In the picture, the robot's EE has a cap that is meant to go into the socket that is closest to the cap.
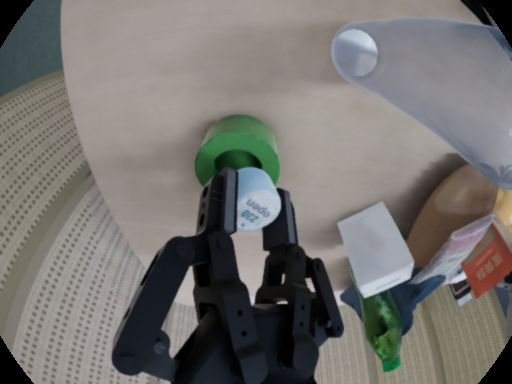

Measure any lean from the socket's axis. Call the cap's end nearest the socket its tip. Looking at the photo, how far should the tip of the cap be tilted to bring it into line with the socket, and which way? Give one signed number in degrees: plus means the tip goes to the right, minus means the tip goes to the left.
15°
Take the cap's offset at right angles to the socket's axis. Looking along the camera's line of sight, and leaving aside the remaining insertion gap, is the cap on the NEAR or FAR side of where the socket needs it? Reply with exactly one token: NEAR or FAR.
NEAR
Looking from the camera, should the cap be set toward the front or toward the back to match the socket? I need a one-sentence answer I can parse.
It should be set toward the back.
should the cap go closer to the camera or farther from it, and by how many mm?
farther from the camera, 2 mm
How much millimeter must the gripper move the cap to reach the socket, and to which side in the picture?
7 mm to the left
